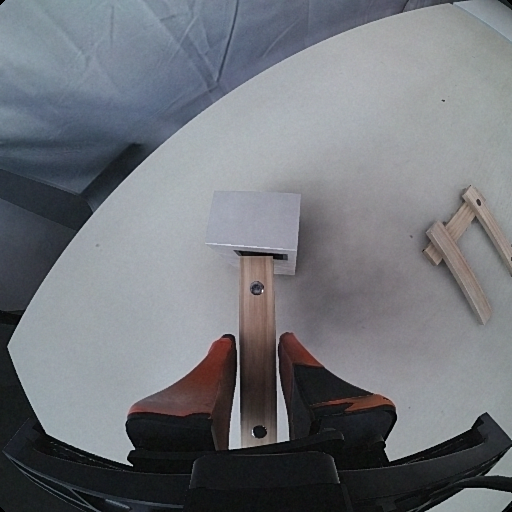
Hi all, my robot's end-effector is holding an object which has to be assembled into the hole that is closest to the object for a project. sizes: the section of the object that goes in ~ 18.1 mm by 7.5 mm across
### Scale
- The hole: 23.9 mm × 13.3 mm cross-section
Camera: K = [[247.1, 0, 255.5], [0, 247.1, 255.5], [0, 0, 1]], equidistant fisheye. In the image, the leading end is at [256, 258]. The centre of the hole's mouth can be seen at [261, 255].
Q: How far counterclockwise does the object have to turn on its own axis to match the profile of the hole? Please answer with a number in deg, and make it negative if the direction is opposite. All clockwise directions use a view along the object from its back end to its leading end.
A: 10
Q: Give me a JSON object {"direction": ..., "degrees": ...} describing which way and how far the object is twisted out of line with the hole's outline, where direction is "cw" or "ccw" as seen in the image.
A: {"direction": "cw", "degrees": 10}
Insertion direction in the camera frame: [0.11, -0.97, 0.21]
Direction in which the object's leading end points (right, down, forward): [-0.01, -0.93, 0.36]
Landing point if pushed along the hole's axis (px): [256, 254]
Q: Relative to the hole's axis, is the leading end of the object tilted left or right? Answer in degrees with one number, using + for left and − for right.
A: 7
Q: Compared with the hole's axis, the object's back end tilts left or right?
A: Right
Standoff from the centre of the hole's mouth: 1.8 mm
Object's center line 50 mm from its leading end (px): [257, 350]
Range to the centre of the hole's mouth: 13.6 cm
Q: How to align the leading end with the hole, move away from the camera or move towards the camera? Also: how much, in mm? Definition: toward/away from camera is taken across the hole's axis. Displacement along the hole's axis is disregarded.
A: Can't tell exactly from this view: probably between 4.0 mm towards and 7.0 mm away. I'd look again from closer, or from another side.
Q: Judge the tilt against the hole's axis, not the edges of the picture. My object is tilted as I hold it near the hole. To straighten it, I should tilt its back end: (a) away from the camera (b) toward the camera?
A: a
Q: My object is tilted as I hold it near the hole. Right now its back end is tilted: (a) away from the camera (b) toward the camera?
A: b
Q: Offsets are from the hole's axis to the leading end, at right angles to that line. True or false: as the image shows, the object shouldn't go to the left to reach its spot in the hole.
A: True
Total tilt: 12°
